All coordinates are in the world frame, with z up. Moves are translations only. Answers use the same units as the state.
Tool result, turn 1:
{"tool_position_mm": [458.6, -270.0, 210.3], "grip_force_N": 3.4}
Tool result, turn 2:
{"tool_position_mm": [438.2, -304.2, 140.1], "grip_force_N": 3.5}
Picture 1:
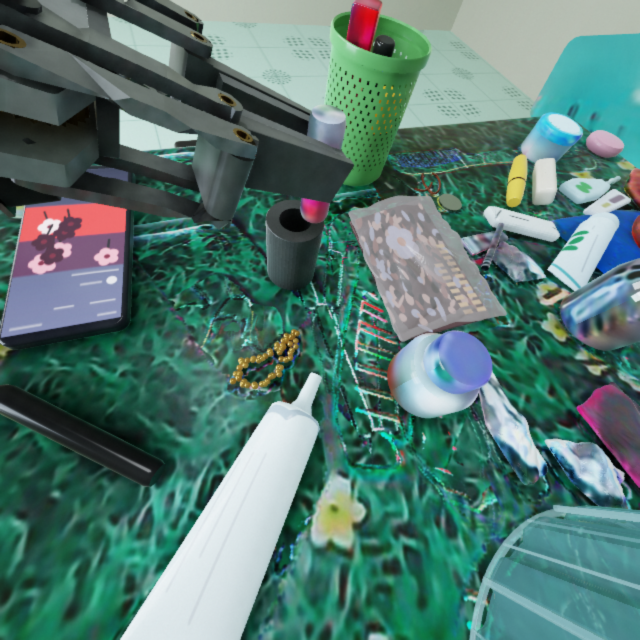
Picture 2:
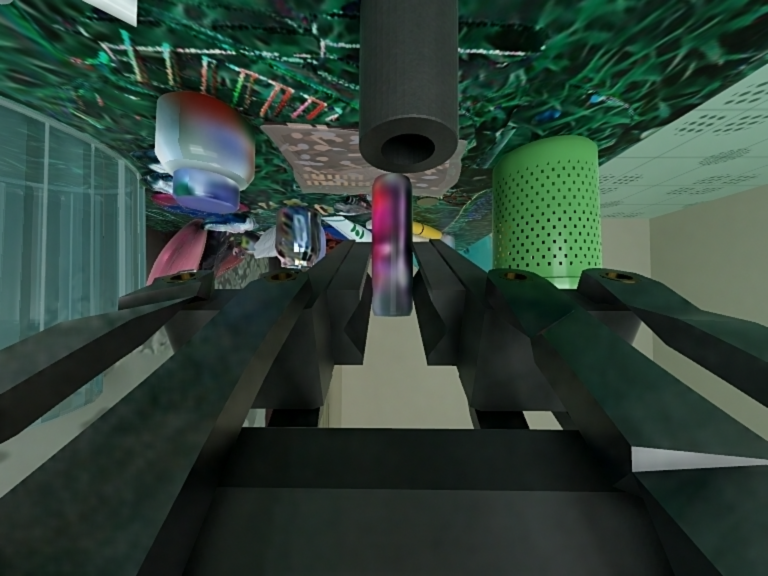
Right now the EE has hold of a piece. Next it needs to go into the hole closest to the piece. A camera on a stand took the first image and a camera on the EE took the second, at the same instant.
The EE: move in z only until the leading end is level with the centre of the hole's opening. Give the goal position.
[438.2, -304.2, 131.8]

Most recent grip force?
3.5 N

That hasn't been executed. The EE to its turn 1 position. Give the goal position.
[458.6, -270.0, 210.3]
